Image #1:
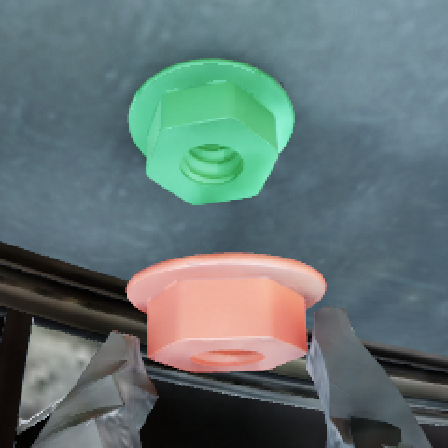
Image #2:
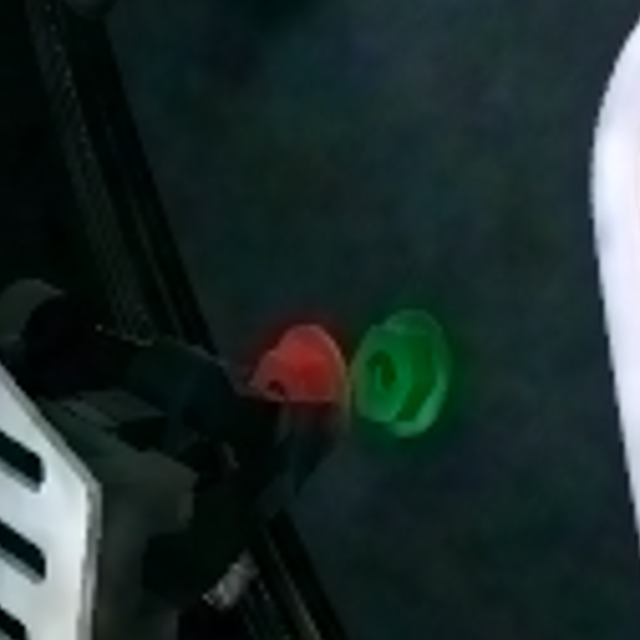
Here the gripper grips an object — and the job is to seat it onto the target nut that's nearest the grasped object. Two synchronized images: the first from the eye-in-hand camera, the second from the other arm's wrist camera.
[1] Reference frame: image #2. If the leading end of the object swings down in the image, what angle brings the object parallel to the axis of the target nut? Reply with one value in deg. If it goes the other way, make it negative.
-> 12
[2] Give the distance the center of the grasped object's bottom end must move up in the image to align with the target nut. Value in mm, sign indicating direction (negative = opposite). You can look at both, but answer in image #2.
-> 2.9
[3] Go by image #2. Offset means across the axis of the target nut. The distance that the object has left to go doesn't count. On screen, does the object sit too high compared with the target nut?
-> No
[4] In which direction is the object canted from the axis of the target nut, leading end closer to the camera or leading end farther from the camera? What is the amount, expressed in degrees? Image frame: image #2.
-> closer, 5 deg
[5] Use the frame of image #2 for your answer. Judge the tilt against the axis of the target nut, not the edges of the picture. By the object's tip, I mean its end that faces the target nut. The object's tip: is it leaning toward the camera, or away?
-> toward
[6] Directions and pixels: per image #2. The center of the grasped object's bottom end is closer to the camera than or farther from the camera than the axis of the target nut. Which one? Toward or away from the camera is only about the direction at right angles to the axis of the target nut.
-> closer
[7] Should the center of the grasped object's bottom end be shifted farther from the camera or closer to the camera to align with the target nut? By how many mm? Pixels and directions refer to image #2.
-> farther, 1.4 mm
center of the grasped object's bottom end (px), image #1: (225, 287)
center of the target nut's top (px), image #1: (211, 166)
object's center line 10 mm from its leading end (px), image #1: (227, 342)
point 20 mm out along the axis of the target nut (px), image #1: (211, 250)
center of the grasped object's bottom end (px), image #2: (314, 391)
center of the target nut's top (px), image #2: (379, 375)
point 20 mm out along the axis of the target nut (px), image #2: (328, 378)
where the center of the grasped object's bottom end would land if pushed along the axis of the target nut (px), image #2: (382, 385)
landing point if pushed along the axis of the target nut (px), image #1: (223, 173)
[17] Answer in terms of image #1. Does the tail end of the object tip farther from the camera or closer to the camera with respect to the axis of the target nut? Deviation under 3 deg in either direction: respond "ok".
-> farther
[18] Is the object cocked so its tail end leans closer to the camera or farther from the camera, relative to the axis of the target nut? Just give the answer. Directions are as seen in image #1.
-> farther
